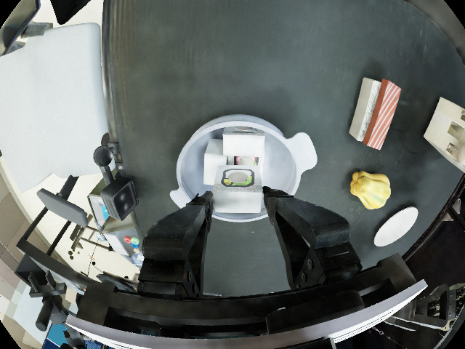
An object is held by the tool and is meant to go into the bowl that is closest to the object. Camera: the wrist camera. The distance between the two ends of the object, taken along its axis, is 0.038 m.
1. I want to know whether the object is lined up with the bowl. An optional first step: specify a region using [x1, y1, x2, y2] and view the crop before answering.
[150, 50, 360, 260]
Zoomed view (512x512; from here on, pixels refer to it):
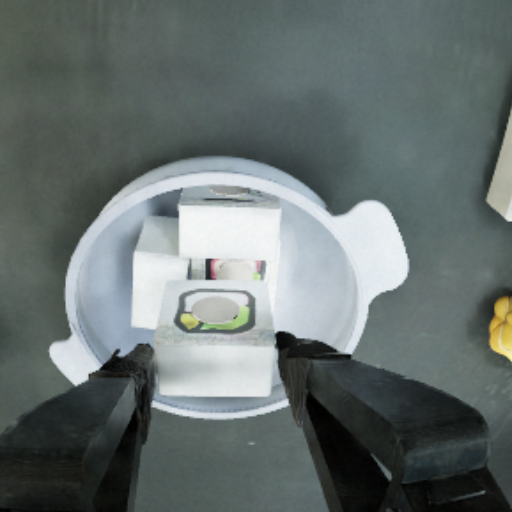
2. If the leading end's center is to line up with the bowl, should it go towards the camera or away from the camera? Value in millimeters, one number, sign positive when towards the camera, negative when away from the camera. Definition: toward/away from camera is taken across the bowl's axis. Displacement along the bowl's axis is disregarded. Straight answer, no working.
-7.9
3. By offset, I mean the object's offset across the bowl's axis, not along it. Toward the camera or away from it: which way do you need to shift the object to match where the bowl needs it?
Away
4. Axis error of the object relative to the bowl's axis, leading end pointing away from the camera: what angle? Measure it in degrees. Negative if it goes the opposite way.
1
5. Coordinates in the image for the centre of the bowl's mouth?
(217, 318)
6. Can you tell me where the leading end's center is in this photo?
(216, 304)
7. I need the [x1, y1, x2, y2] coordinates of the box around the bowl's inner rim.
[76, 184, 357, 413]
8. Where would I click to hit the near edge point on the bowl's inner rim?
(219, 181)
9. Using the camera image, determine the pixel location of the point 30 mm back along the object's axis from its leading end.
(215, 356)
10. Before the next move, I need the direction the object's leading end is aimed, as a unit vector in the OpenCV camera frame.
[0.04, -0.56, 0.83]
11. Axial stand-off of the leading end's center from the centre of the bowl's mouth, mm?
1.6 mm
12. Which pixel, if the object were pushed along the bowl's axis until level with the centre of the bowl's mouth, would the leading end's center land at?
(216, 302)
